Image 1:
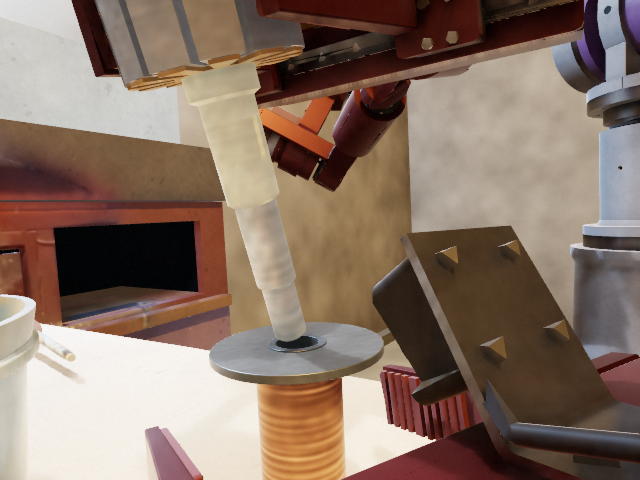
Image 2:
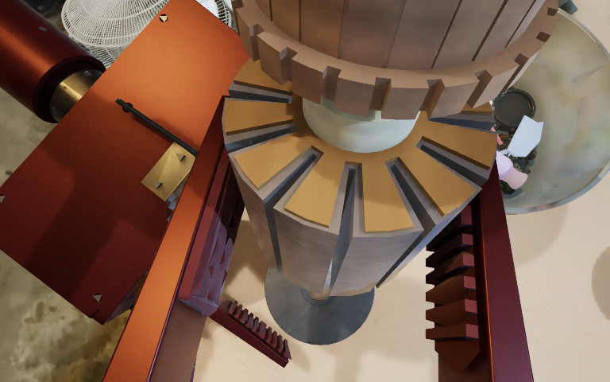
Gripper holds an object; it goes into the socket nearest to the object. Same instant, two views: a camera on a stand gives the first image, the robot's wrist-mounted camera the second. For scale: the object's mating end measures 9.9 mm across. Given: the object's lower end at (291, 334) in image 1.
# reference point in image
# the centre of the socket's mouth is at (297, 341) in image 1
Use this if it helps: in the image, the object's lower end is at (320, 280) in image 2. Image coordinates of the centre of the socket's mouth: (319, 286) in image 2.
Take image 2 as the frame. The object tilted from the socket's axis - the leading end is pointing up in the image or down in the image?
Down

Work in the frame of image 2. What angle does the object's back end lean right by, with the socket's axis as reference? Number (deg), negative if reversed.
3

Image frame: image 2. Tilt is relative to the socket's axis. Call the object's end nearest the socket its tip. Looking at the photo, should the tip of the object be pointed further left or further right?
It should be pointed further right.

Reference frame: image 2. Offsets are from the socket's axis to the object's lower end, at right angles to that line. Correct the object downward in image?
Yes

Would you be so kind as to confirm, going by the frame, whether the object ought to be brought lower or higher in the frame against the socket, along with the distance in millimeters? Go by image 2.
Lower, 3.1 mm
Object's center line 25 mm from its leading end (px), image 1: (271, 262)
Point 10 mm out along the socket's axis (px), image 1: (295, 311)
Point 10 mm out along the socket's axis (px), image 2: (319, 288)
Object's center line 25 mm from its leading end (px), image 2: (323, 266)
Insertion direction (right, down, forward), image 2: [0.04, 0.18, 0.98]
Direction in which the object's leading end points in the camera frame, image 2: [-0.01, 0.48, 0.88]
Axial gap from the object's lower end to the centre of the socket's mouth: 3.4 mm
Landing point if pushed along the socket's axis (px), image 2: (320, 280)
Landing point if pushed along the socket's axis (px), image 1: (292, 344)

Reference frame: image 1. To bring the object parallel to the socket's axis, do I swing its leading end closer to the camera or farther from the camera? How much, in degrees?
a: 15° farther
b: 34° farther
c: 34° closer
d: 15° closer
d

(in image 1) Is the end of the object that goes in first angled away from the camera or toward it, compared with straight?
away

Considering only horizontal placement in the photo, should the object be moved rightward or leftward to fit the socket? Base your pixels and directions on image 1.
It should be moved rightward.

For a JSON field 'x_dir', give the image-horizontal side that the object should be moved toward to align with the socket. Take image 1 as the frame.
right
